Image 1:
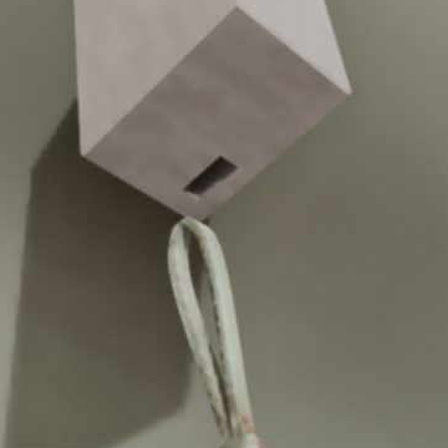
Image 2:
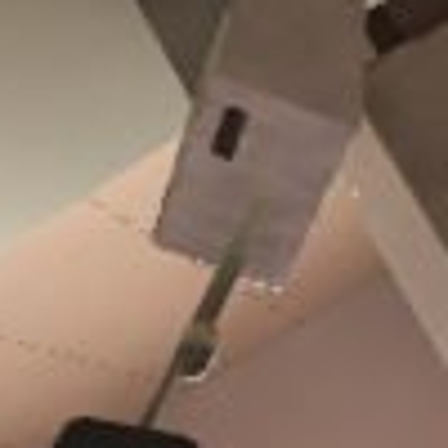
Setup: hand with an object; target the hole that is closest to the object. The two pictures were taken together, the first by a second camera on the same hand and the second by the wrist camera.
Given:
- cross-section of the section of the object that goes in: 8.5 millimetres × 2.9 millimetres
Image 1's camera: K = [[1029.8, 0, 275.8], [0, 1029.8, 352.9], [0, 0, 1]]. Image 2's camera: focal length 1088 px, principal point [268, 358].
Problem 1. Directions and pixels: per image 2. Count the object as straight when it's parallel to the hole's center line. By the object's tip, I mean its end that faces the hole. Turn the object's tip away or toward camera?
toward

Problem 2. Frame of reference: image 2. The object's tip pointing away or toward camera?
away

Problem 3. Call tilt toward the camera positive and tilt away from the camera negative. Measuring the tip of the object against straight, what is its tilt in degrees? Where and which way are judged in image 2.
-3°

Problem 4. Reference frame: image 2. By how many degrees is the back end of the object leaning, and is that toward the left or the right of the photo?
9°, toward the left.

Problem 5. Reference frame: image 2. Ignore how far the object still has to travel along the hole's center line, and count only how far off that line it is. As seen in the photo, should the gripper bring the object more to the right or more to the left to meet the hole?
It should bring it more to the left.

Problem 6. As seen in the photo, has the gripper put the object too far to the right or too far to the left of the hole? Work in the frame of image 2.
It has put it too far to the right.

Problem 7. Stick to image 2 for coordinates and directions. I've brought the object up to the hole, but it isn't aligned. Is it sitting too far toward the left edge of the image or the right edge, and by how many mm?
The right edge, 7.4 mm

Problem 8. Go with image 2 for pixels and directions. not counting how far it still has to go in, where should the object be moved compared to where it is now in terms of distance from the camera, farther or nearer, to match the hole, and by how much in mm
nearer, 1.8 mm

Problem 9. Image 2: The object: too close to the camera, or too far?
Too far

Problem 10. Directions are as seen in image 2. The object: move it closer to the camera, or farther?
Closer
